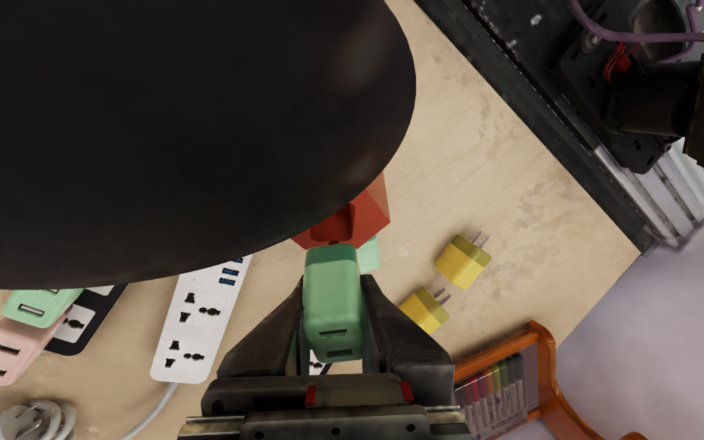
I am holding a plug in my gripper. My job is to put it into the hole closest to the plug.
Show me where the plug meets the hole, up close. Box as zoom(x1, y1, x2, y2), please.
zoom(200, 160, 450, 410)
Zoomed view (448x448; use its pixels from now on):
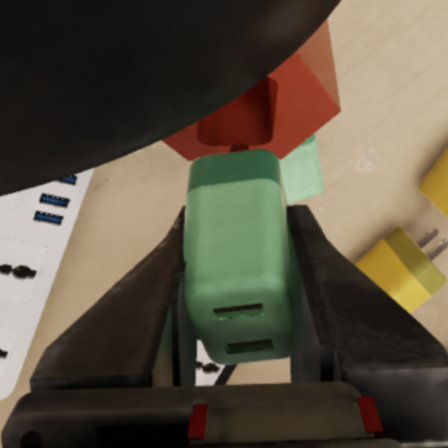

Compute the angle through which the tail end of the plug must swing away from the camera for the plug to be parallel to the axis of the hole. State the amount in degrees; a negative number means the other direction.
14

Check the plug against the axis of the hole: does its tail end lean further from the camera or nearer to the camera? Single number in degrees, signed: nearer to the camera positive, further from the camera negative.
14

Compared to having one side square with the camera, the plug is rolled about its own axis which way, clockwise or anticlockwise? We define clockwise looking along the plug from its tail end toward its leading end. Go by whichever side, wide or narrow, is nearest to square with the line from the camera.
Anticlockwise

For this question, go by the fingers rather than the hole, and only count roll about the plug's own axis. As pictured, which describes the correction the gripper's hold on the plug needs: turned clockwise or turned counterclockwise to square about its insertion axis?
It needs to be turned clockwise.

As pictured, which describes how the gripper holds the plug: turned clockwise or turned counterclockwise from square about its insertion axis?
It's held turned counterclockwise from square.

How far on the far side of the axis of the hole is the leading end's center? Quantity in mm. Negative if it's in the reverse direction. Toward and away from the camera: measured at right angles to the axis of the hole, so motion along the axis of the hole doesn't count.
4

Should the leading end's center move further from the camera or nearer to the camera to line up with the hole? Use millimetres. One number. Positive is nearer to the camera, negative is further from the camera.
4

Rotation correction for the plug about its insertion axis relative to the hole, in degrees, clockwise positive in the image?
+11

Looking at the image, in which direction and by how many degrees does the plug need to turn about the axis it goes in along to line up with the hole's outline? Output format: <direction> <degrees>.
clockwise 11

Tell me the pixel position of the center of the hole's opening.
(235, 113)

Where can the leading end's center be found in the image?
(242, 157)

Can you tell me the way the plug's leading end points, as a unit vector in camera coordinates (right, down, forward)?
[-0.04, -0.65, 0.76]

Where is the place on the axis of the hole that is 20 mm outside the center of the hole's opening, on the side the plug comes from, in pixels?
(236, 163)

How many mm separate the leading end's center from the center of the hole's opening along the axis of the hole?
15 mm

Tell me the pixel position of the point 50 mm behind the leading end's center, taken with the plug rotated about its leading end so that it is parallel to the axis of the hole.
(246, 307)

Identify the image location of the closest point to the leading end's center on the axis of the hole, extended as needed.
(236, 151)

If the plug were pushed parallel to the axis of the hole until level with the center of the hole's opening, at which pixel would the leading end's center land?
(241, 119)
